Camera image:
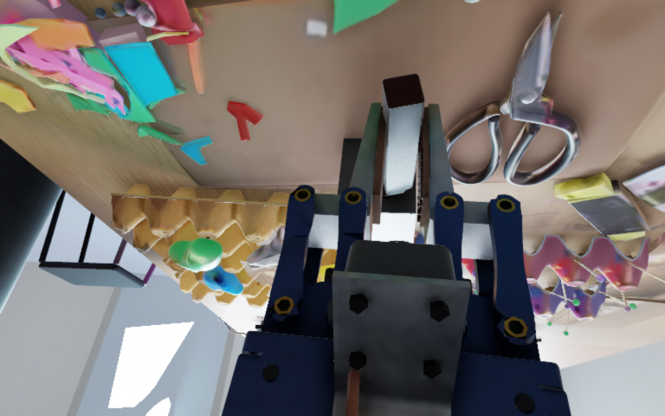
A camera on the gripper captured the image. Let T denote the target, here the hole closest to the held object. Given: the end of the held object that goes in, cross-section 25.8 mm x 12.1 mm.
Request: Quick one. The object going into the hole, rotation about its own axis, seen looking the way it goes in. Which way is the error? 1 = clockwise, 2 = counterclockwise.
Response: 2
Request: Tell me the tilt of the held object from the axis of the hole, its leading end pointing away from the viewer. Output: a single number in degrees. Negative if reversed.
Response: 17
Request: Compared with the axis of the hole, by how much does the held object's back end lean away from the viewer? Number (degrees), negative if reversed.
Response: -17
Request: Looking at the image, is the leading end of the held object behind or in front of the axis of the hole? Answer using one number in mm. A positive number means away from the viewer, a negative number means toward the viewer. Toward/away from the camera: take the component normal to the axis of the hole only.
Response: -1.5
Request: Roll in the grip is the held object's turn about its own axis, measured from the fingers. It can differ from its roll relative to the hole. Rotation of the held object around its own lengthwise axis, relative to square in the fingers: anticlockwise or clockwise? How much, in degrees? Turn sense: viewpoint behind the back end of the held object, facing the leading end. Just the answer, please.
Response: Anticlockwise, 15°
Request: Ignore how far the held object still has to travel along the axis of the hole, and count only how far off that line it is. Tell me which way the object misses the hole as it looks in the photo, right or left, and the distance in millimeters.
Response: Right, 15.3 millimeters
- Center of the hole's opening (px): [370, 188]
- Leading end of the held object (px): [392, 187]
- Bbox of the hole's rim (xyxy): [348, 179, 391, 198]
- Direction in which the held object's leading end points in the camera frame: [0.13, 0.23, 0.96]
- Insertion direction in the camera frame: [0.13, 0.50, 0.86]
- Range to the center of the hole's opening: 29.0 cm
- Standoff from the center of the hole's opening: 3.0 mm
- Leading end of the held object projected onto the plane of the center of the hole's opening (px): [392, 189]
